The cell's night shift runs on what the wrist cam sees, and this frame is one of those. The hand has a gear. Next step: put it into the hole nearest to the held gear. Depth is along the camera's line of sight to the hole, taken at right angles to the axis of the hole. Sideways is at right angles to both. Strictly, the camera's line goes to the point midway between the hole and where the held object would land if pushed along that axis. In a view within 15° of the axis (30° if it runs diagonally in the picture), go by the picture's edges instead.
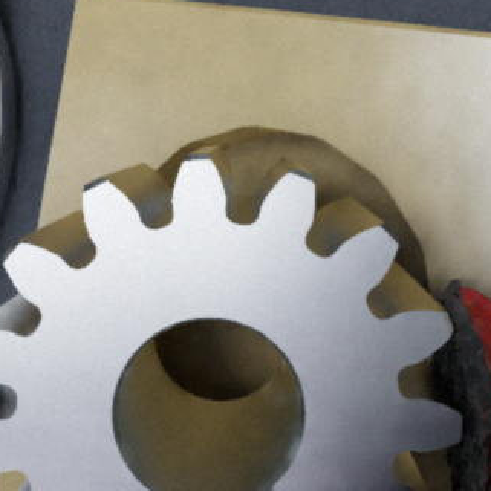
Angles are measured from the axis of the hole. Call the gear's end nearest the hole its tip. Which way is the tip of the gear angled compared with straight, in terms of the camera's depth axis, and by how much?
Away from the camera, 19°

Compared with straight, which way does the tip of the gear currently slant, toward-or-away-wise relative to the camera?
Away from the camera

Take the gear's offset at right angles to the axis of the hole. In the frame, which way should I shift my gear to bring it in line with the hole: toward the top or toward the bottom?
top

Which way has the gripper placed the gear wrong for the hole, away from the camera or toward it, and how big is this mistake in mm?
Away from the camera, 1 mm.

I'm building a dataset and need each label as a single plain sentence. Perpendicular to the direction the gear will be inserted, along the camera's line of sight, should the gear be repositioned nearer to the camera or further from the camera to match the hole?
It should be repositioned nearer to the camera.

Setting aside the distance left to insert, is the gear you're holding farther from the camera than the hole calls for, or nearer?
Farther

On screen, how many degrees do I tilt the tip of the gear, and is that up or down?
12°, down

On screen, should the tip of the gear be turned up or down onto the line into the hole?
down
